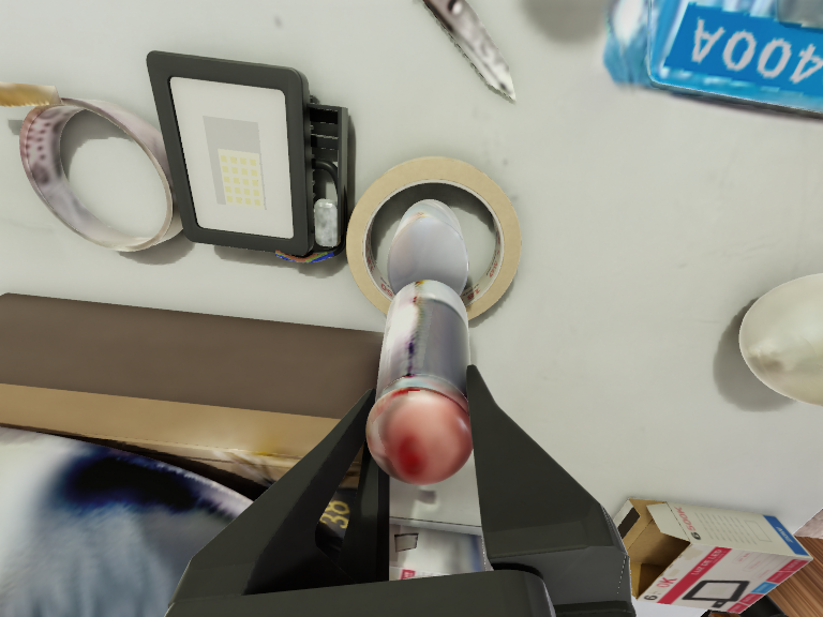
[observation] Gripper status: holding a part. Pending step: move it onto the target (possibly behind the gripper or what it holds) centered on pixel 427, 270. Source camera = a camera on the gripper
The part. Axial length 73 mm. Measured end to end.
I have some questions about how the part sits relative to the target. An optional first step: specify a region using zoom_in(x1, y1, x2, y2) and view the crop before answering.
zoom_in(200, 130, 620, 550)
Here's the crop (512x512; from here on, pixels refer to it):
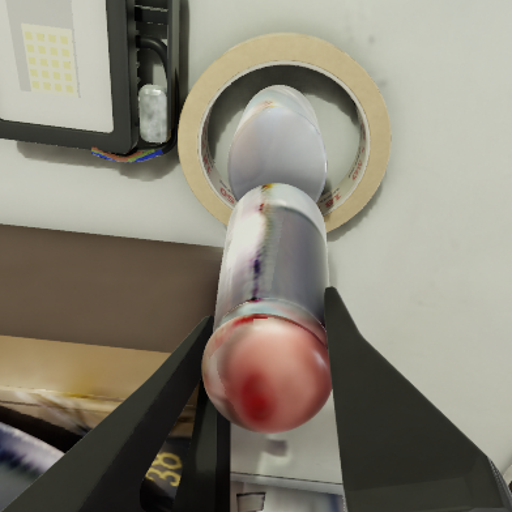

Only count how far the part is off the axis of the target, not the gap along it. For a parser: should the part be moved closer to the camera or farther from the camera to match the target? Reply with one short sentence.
It should be moved closer to the camera.

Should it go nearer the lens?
Yes

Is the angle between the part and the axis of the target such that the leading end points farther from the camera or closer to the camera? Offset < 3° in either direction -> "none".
Closer

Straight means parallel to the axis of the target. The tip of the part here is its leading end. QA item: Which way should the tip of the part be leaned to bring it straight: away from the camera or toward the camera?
The tip should be leaned 3.8° away from the camera.

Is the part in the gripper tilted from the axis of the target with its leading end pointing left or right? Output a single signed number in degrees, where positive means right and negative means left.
0.3

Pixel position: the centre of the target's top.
(276, 172)

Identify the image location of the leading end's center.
(276, 237)

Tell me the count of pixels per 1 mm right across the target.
2.6

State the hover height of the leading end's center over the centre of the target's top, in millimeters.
5.7

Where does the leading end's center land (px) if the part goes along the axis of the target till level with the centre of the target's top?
(276, 230)
